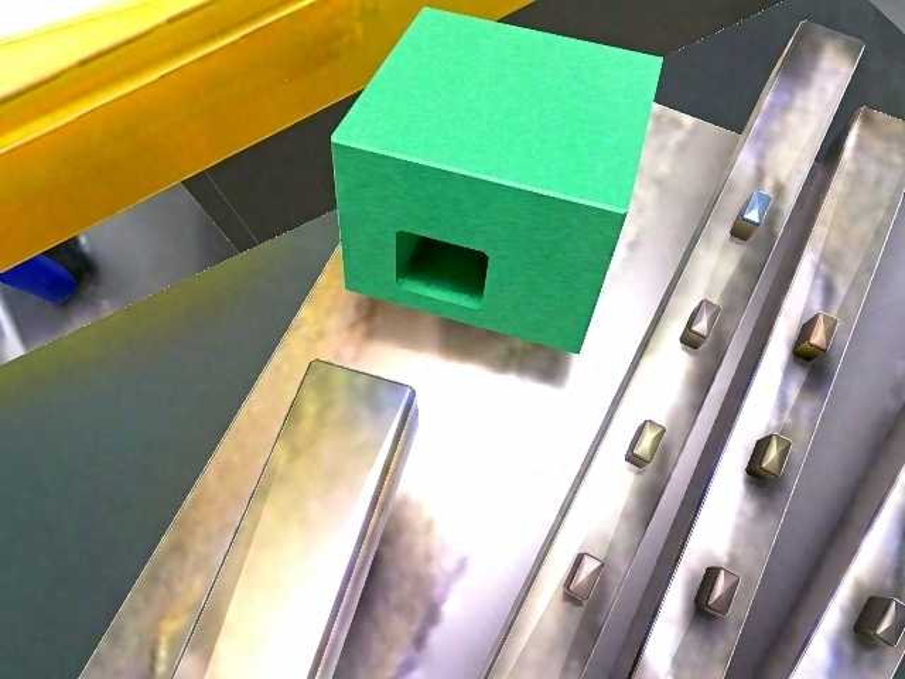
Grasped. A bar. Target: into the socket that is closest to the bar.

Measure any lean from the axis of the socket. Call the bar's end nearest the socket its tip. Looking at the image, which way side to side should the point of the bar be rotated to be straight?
Right
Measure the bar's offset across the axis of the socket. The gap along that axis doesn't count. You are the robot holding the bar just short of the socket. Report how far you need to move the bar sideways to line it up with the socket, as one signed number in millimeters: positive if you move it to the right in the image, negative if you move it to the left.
+2.8 mm
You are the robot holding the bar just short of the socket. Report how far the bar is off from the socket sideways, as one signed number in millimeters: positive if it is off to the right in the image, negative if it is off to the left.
-2.8 mm
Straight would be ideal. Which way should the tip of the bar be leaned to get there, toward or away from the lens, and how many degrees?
Away from the lens, 11°
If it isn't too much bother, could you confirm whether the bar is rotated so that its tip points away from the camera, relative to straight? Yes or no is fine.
No
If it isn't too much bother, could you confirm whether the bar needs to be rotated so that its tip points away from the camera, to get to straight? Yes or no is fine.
Yes
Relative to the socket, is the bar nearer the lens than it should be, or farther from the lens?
Nearer
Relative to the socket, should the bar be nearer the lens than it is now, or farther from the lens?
Farther
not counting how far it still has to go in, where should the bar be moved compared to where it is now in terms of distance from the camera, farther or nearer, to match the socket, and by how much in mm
farther, 4.9 mm
